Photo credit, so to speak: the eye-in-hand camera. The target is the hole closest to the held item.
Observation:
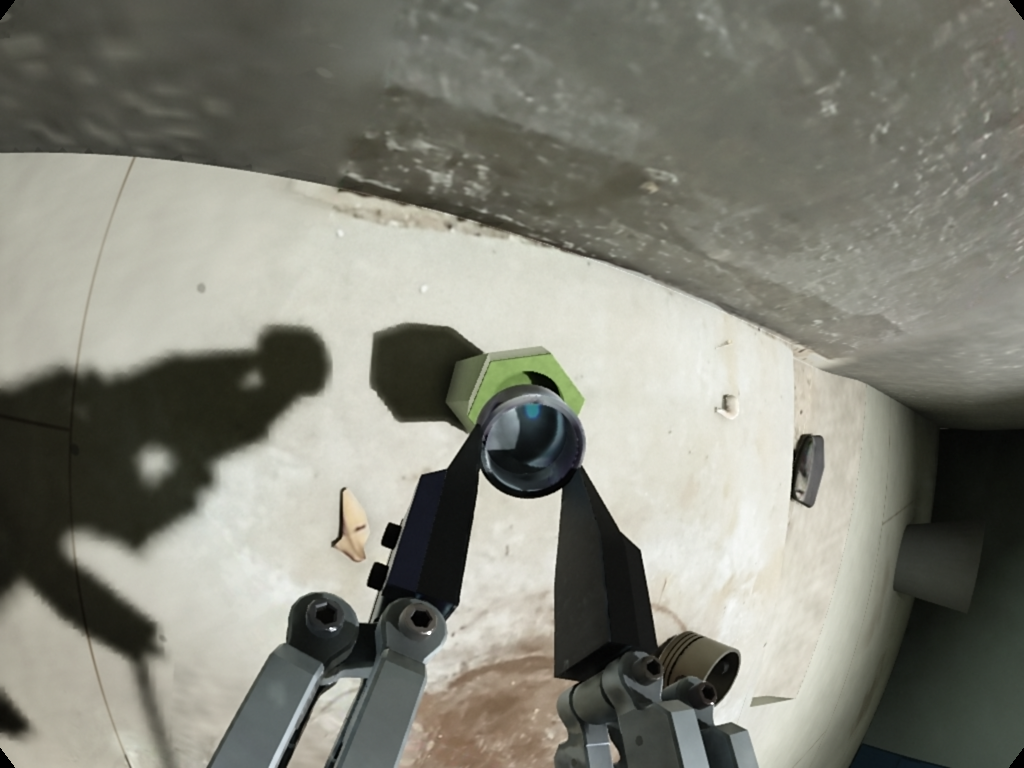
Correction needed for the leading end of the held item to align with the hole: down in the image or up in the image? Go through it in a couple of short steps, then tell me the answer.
Leading end at [524, 432], hole at [527, 408]
Gap along the axis ≈ 43.6 mm
Pushed straight in, it lands at [513, 399]
Its miss has a component of 9.3 px up in the image
Scale that way ≈ 2.44 px/mm
Offset = 9.3 / 2.44 = 3.8 mm
So: down

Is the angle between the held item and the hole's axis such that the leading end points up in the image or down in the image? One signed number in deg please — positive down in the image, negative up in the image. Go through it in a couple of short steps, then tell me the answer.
Leading end at [524, 432]
10 mm back along its center line: [528, 442]
If it were straight, that would be at [527, 442]
The difference has a component of 0.2 px up in the image
At about 3.41 px/mm, that's 0.2 / 3.41 = 0.1 mm
Its back end leans asin(0.1 / 10) = 1° that way, so its leading end points down in the image
So: +1
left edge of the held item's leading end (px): [474, 433]
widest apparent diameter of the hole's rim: 76 px
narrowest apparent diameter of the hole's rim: 73 px
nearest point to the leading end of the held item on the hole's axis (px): [541, 443]
